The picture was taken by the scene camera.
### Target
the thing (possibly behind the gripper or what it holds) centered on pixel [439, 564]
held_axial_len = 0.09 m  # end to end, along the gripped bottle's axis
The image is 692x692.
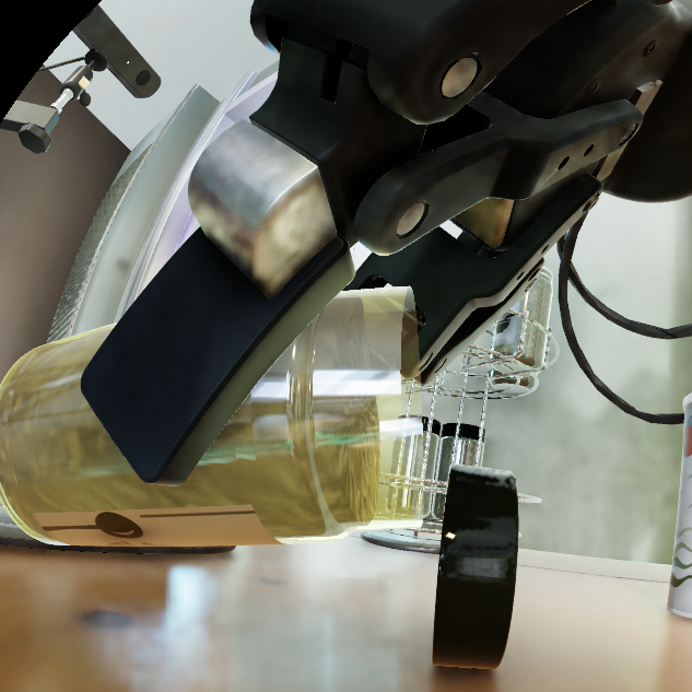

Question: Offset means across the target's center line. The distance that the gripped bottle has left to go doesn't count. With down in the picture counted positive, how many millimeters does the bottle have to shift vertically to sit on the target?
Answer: 29 mm

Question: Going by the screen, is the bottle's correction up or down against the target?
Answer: The correction is down on the screen.

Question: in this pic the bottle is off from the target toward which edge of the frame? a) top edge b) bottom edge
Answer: a

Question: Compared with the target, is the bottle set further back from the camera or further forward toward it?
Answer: Further forward

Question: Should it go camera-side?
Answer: No.

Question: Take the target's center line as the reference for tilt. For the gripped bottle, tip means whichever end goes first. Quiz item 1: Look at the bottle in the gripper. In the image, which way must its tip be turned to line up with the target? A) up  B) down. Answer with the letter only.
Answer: B

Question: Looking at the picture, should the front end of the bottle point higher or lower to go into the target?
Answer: lower
